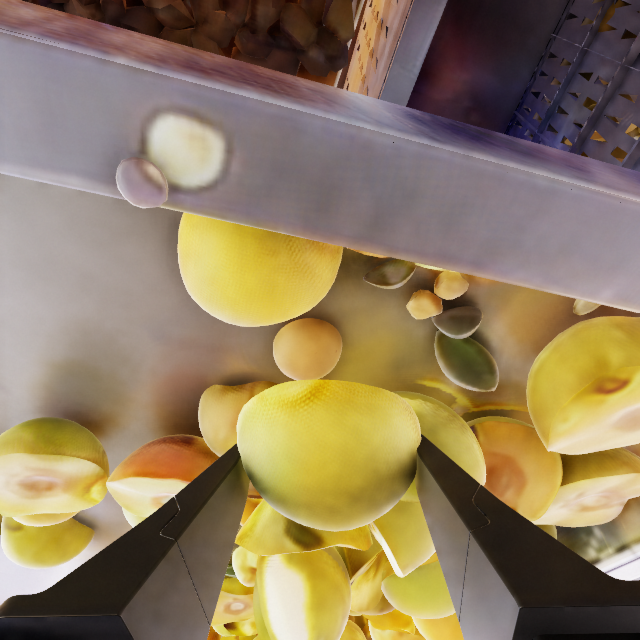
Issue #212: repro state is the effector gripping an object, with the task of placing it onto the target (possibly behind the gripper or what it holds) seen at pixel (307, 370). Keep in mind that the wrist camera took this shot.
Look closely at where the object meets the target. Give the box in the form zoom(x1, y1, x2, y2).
zoom(220, 300, 470, 550)
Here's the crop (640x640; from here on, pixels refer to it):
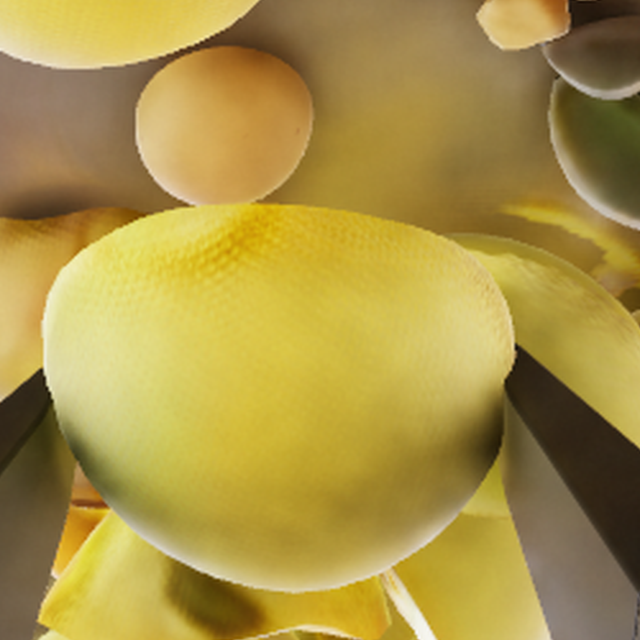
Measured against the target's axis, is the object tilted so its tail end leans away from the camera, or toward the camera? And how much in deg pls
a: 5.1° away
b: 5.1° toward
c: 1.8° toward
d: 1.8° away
b
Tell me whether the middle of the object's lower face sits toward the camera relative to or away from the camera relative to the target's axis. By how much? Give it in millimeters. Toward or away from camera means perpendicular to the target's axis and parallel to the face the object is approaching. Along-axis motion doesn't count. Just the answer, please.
toward, 3.0 mm
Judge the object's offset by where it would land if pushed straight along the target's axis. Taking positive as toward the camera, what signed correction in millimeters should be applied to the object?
-3.0 mm
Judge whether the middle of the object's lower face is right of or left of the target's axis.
right
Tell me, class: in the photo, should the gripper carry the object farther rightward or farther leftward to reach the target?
It should carry it farther leftward.
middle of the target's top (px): [222, 180]
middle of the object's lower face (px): [274, 342]
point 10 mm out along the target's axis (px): [221, 229]
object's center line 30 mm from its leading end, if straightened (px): [279, 563]
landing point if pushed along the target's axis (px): [270, 168]
